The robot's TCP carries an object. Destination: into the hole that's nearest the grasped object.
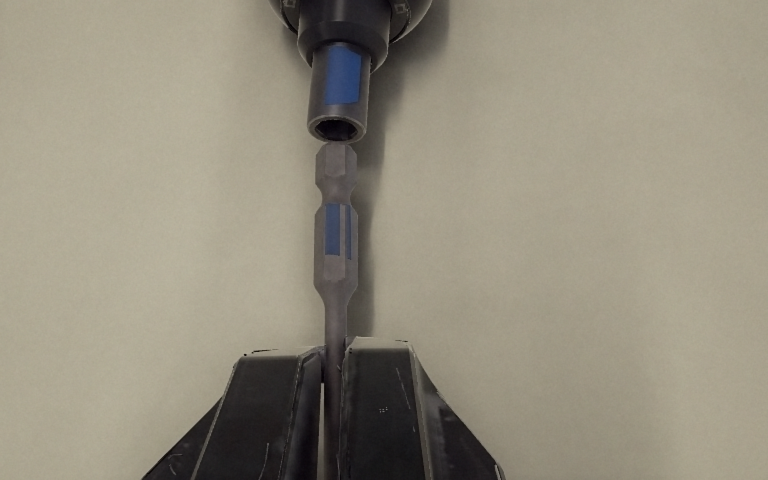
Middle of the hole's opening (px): (336, 130)
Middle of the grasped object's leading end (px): (336, 149)
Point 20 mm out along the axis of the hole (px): (328, 238)
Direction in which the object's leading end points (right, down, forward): [-0.03, -0.91, 0.42]
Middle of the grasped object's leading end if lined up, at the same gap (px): (335, 144)
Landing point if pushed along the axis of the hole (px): (337, 135)
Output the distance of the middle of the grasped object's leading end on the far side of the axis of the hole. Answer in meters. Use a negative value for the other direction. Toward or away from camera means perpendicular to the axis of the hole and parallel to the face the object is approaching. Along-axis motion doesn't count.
0.0018
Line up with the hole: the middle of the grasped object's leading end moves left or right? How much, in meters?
Left, 0.0002 m
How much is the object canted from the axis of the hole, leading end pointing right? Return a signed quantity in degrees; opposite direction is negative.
-4
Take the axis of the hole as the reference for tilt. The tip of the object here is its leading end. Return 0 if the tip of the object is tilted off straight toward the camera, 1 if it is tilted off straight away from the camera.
1
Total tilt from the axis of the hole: 6°
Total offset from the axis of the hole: 0.0018 m
